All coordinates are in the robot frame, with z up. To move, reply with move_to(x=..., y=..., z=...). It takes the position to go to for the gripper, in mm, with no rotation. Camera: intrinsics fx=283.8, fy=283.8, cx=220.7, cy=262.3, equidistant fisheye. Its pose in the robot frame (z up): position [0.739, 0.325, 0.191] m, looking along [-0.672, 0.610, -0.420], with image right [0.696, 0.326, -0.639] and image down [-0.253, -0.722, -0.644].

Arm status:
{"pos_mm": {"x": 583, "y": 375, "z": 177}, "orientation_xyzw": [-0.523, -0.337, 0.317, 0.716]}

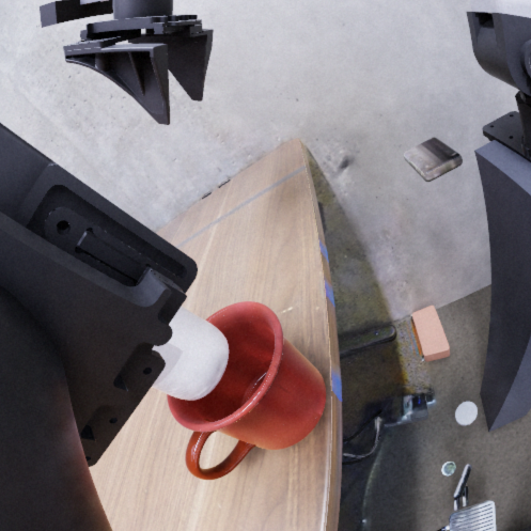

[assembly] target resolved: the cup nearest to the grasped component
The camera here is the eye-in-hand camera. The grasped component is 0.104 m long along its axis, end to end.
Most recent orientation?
[-0.523, -0.337, 0.317, 0.716]
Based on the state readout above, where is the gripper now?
{"x": 583, "y": 375, "z": 177}
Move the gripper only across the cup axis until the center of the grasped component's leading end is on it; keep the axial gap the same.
move_to(x=583, y=383, z=177)
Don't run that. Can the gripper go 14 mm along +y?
move_to(x=583, y=389, z=177)
